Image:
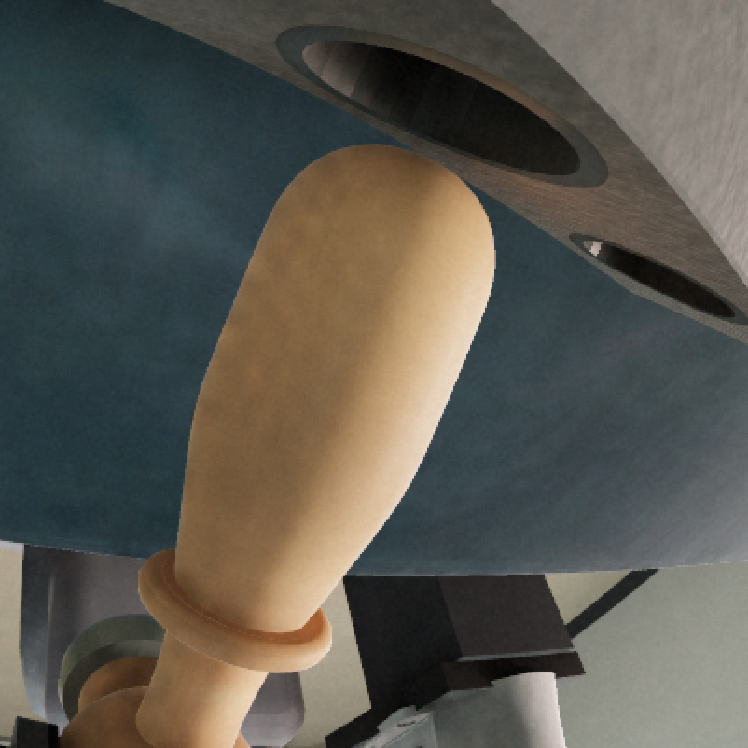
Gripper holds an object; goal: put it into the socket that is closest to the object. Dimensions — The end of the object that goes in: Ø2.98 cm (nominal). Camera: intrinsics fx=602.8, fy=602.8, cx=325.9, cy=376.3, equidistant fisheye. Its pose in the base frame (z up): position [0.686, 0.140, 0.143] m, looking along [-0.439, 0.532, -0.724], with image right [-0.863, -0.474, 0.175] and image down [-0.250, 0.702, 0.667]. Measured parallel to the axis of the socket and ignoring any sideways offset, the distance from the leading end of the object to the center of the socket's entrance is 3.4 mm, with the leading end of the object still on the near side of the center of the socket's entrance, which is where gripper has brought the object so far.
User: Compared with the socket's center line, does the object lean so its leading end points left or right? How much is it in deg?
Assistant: 1° left
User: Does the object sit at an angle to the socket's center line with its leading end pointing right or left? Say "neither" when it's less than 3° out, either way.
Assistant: neither
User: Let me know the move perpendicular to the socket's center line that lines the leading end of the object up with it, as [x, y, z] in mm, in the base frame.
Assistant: [8.4, -6.0, 15.6]
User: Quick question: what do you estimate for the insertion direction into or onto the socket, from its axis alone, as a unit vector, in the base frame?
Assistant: [0.00, -0.93, -0.36]
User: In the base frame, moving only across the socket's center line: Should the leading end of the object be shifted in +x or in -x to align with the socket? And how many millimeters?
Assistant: 8.4 mm +x
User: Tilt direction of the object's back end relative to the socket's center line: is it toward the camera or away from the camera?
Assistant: toward
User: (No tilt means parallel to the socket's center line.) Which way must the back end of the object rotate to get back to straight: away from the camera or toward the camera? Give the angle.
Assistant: Away from the camera, 12°
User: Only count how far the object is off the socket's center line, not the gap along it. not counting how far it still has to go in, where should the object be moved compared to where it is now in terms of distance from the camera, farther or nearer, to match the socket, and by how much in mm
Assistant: nearer, 18.7 mm
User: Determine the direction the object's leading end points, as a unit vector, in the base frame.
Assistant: [-0.08, -0.84, -0.53]
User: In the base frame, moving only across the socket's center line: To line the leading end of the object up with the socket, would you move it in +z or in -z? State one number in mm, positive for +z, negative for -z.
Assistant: 15.6
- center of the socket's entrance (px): (440, 111)
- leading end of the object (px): (417, 164)
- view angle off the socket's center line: 76°
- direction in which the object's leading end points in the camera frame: [0.38, -0.92, -0.03]
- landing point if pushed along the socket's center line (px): (426, 141)
